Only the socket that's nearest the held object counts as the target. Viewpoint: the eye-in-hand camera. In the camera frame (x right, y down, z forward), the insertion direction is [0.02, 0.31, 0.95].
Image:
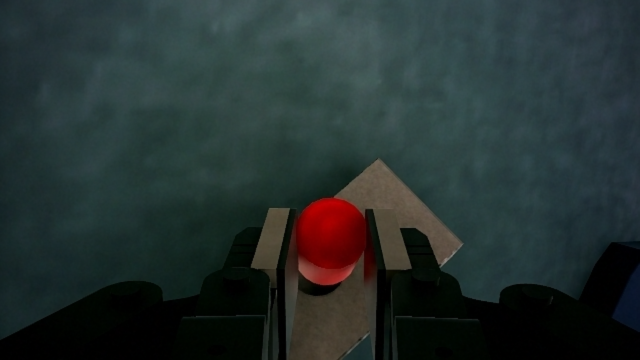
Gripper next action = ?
Swing the held object's back end 4 degrees left, pivoting on its leading end. Shift the held object 2.8 mm left and 0.9 mm toward the top of the picture. Then guide it straight in.
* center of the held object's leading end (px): [325, 254]
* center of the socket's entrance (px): [317, 267]
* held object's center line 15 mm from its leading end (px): [328, 243]
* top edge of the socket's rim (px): [317, 238]
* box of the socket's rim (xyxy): [288, 239, 345, 295]
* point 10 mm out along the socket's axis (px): [316, 261]
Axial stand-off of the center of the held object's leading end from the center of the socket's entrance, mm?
Hard to tell from nearly end-on: probably 19 to 41 mm. A side view would help.
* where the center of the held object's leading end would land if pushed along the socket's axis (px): [325, 269]
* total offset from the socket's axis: 2.9 mm
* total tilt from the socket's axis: 4 degrees
